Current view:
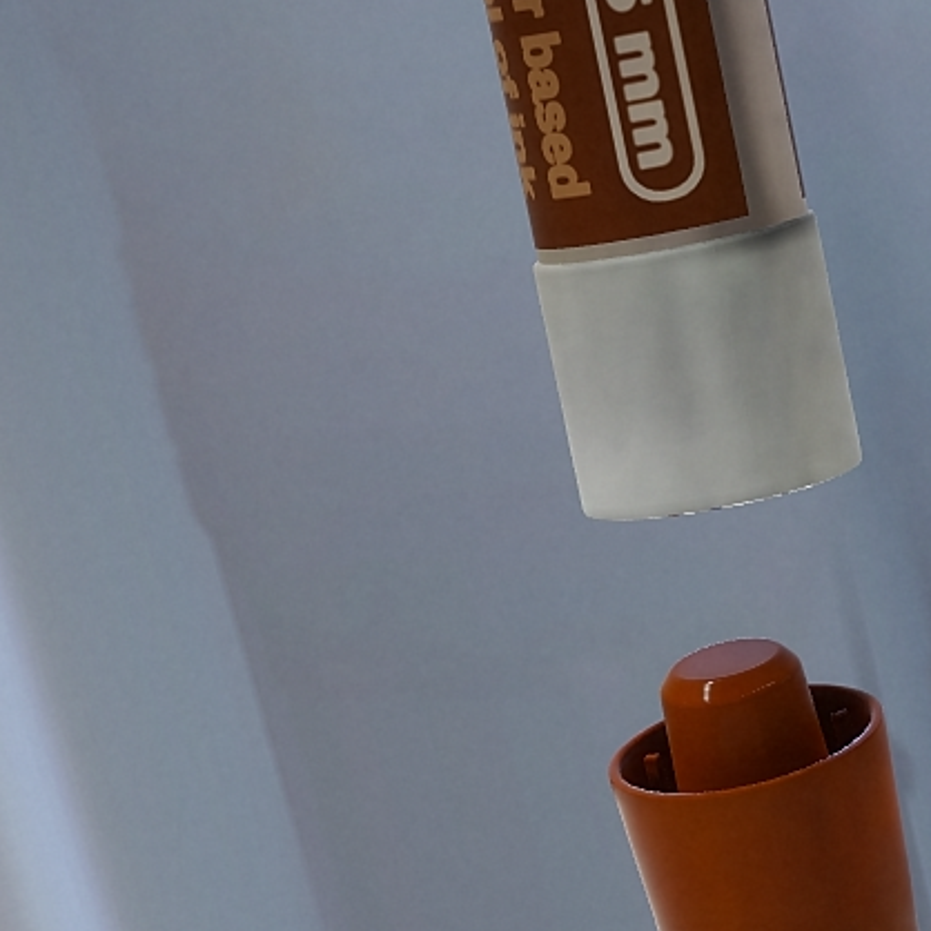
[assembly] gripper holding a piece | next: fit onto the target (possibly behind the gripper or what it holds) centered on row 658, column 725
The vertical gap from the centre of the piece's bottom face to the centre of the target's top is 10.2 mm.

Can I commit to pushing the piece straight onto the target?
Not yet. Tilt the piece's rear end 2 deg to the left and 8 deg nearer to the camera, pivoting on its lower end. Shift the piece 2.4 mm to the left and 2.8 mm nearer to the camera. Then slide it straight on.
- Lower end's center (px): (723, 488)
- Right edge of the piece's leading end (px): (862, 460)
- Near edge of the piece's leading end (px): (730, 508)
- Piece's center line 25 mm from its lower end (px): (646, 96)
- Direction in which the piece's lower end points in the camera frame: [0.18, 0.97, 0.19]
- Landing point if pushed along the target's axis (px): (759, 636)
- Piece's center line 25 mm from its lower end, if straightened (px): (631, 106)
